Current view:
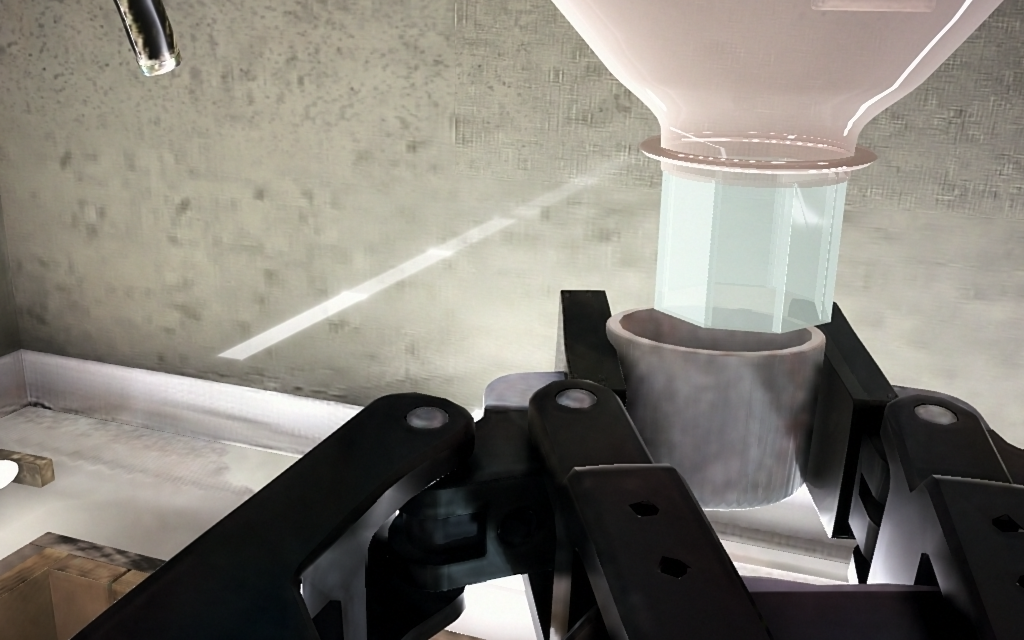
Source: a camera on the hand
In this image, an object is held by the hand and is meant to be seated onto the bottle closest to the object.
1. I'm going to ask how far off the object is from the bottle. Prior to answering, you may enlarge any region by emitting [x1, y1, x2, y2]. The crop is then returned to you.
[560, 210, 920, 570]
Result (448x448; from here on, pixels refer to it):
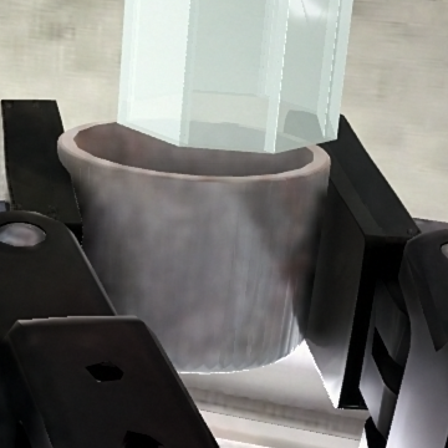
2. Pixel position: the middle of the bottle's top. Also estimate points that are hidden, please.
(223, 118)
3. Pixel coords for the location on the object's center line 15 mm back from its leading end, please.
(181, 262)
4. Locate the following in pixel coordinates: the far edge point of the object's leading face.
(196, 115)
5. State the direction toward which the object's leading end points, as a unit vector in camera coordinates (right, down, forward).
[0.04, -0.97, -0.24]
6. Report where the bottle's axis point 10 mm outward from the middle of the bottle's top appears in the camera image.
(216, 196)
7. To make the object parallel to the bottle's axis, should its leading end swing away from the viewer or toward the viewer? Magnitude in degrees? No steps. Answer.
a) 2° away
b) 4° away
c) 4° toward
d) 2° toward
c
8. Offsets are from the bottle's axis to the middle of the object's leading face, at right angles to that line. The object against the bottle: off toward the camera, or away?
toward the camera
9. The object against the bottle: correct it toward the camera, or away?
away
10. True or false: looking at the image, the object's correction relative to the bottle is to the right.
True
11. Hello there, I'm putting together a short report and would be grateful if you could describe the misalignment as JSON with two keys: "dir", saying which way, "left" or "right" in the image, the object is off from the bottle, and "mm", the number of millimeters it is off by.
{"dir": "left", "mm": 3.4}
